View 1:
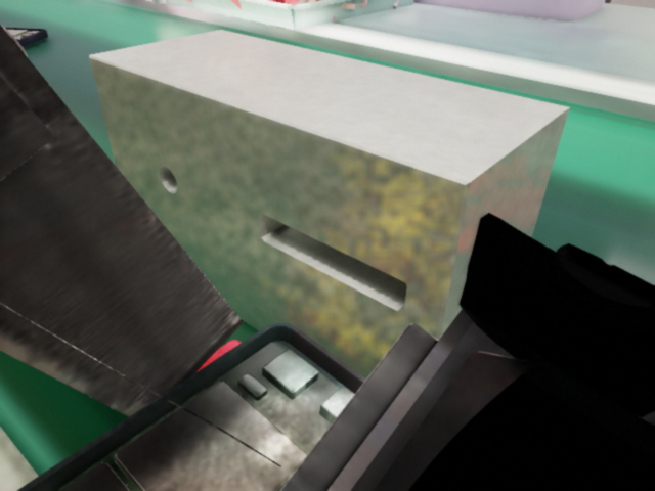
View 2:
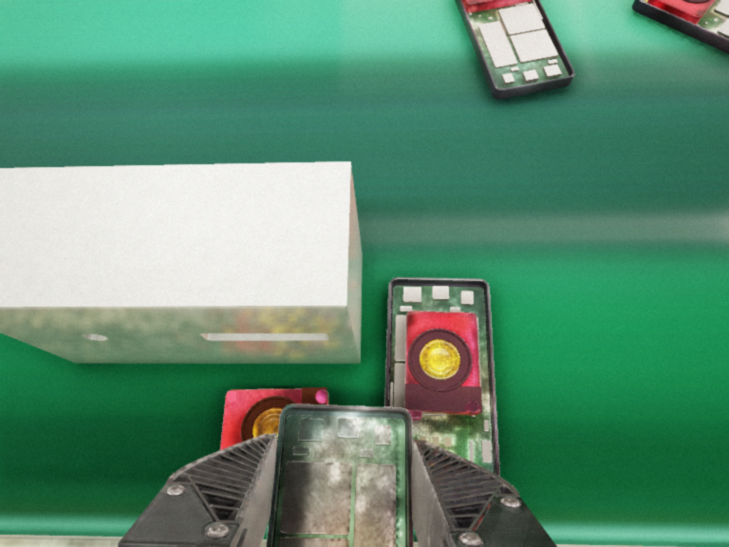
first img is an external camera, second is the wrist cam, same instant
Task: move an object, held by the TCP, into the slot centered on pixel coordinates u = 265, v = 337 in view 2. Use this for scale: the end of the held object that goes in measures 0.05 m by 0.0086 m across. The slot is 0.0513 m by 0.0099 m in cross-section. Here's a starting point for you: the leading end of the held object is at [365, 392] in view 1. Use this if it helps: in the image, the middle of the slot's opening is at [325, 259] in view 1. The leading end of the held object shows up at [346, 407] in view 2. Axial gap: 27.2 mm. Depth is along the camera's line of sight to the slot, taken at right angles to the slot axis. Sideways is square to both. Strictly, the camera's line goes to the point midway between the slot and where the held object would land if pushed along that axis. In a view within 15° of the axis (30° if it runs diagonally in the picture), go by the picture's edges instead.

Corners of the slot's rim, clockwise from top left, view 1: [258, 212], [407, 283], [403, 314], [260, 239]
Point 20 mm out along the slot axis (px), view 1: [273, 295]
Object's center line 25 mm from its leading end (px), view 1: [280, 474]
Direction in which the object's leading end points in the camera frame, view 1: [0.64, -0.38, 0.67]
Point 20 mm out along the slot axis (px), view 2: [260, 386]
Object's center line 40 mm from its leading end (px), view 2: [342, 523]
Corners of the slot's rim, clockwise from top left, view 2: [198, 333], [326, 333], [329, 340], [207, 340]
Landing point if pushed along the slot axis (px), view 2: [348, 339]
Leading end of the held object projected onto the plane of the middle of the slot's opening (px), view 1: [432, 323]

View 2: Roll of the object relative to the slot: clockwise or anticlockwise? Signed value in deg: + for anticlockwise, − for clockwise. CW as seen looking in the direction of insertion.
-6

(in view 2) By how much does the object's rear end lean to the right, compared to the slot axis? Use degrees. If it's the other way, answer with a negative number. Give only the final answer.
-1

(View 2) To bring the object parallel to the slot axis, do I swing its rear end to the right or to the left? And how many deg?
Right, 1°

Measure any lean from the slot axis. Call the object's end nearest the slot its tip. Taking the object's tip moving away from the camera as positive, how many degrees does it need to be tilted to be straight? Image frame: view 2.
-3°

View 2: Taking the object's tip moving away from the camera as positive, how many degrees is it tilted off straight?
3°

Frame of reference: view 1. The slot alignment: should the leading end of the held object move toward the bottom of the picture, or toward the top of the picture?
Up

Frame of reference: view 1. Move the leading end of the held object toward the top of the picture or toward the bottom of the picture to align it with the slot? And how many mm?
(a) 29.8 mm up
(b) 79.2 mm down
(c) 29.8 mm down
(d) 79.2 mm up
a
